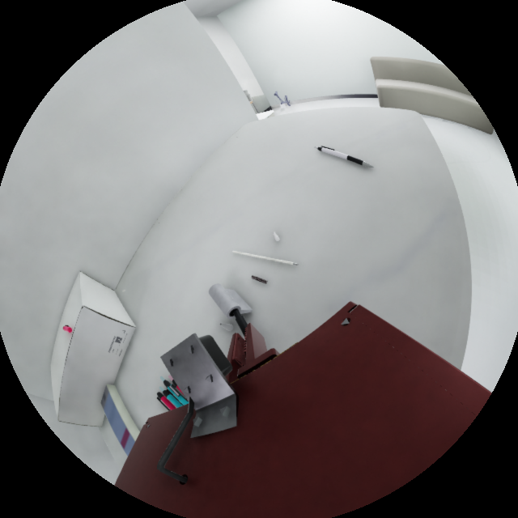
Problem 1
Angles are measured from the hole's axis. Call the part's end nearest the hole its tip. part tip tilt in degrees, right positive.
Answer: 10
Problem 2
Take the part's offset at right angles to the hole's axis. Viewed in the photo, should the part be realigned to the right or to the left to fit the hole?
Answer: Left
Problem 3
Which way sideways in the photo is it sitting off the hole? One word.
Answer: right
